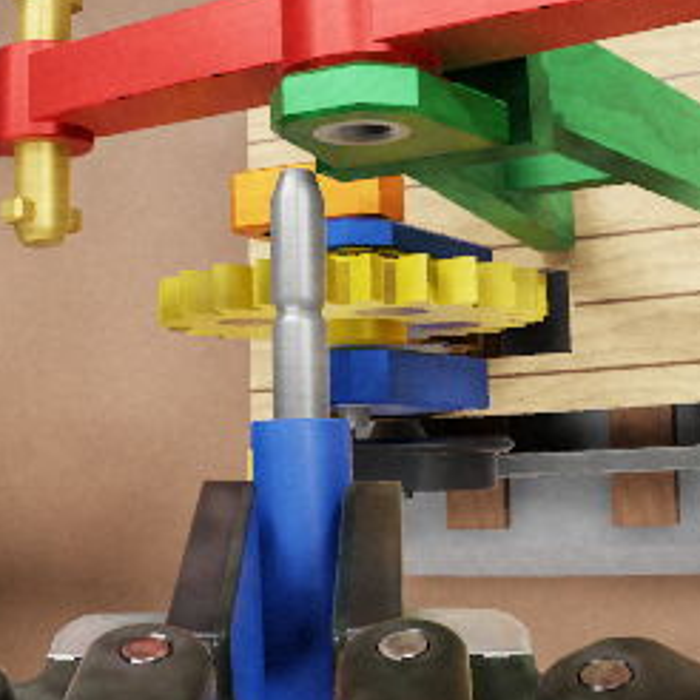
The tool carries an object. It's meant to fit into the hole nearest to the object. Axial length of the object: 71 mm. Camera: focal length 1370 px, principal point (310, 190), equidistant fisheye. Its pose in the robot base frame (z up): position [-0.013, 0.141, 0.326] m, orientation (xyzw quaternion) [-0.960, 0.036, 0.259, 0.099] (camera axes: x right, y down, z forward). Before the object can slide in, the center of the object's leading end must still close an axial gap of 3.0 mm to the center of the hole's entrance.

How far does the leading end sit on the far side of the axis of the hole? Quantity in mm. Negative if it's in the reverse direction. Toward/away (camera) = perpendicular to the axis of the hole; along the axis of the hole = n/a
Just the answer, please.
8.1
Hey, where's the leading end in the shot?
(296, 171)
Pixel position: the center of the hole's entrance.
(361, 132)
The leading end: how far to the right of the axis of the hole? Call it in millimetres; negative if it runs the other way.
-8.2
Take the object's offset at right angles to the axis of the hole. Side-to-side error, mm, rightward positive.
-8.2 mm
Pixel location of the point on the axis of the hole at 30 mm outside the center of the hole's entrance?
(369, 379)
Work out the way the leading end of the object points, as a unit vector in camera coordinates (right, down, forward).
[-0.02, -0.98, 0.21]
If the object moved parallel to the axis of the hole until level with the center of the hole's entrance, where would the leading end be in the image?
(296, 149)
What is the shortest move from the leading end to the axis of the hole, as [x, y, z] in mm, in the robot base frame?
[11.1, 0.0, 3.1]
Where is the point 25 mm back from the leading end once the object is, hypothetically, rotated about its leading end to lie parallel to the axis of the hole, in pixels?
(301, 369)
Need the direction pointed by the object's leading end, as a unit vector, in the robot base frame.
[0.00, 1.00, -0.01]
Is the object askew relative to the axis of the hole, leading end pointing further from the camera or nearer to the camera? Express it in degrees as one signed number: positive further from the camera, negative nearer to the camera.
1
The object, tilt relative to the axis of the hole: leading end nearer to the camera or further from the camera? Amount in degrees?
1° further
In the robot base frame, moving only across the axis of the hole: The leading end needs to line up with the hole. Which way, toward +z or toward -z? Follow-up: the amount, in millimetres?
3.1 mm +z
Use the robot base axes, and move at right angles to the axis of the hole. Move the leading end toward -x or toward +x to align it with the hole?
+x
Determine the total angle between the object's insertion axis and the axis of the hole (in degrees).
1
